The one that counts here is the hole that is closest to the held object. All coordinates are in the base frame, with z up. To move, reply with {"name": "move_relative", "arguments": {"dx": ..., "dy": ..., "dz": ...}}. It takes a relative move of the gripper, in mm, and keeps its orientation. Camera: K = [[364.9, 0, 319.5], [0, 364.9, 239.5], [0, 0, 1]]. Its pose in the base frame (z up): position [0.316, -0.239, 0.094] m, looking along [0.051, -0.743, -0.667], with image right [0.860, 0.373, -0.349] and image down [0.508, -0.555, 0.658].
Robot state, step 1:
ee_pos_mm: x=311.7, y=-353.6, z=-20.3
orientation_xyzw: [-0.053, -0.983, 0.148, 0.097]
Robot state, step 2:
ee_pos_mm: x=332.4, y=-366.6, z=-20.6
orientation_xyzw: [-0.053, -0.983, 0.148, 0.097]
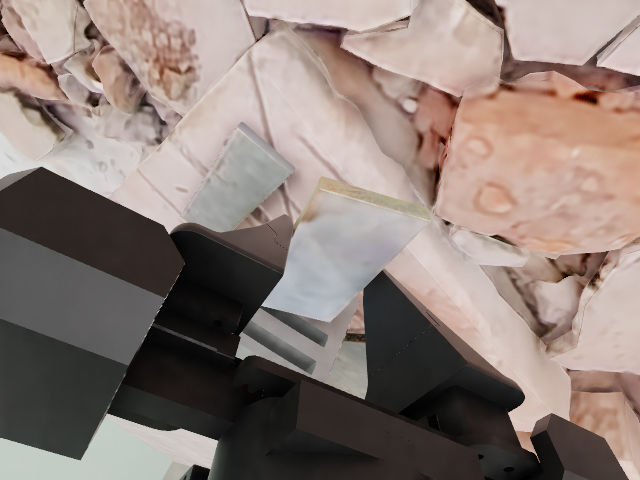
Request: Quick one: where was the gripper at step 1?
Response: x=311.7, y=-353.6, z=-20.3
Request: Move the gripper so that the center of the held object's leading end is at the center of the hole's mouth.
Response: {"name": "move_relative", "arguments": {"dx": 4.5, "dy": -11.9, "dz": 0.5}}
